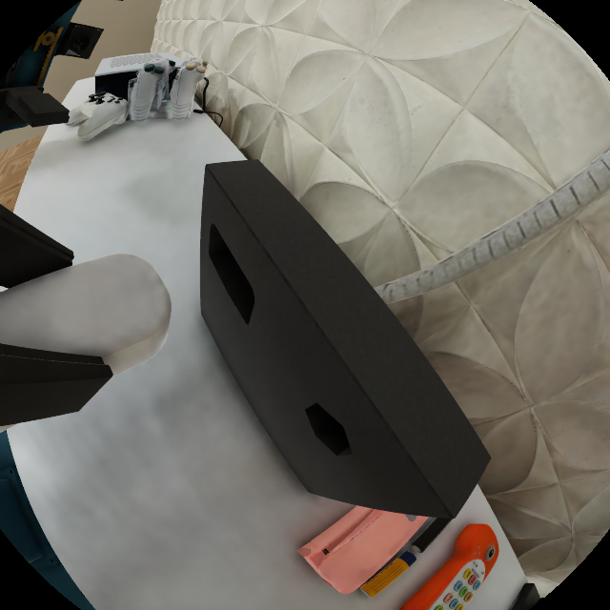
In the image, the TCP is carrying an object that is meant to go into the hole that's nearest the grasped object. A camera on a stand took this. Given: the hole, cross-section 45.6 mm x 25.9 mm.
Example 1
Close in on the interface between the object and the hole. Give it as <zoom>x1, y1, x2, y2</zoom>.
<zoom>0, 110, 360, 470</zoom>
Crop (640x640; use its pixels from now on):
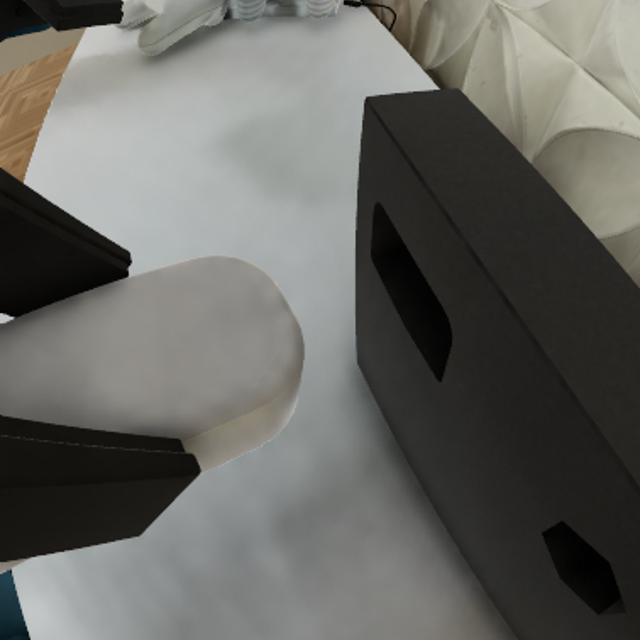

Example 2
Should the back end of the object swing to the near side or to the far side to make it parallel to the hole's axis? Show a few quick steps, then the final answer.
If it were straight, the object would be seen about 86° from end-on
It's seen about 71° from end-on
Its back end leans 86 - 71 = 15° to the near side, so its leading end points to the far side
Answer: Far side

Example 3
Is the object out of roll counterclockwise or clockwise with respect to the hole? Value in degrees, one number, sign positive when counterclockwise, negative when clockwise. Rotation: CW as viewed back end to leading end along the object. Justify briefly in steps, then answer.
Across its leading end, its midline runs from (269, 293) to (307, 362)
Matched to the hole, that would run from (269, 293) to (307, 361)
So it's rolled about 2° clockwise
Answer: -2

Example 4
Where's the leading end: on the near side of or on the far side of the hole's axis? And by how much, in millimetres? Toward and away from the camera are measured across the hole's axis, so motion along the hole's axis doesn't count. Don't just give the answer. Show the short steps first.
Leading end at (287, 326), hole at (404, 289)
Gap along the axis ≈ 30.5 mm
Pushed straight in, it lands at (404, 287)
Its miss has a component of 0.0 px to the near side
Scale that way ≈ 1.29 px/mm
Offset = 0.0 / 1.29 = 0.0 mm
Answer: 0.0 mm

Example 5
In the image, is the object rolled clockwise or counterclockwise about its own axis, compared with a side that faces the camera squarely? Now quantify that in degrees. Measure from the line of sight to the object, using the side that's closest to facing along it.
35 degrees counterclockwise

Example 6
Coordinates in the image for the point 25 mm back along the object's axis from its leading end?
(187, 362)

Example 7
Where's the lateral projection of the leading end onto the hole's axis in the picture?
(287, 327)

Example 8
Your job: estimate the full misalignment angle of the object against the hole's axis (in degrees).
15
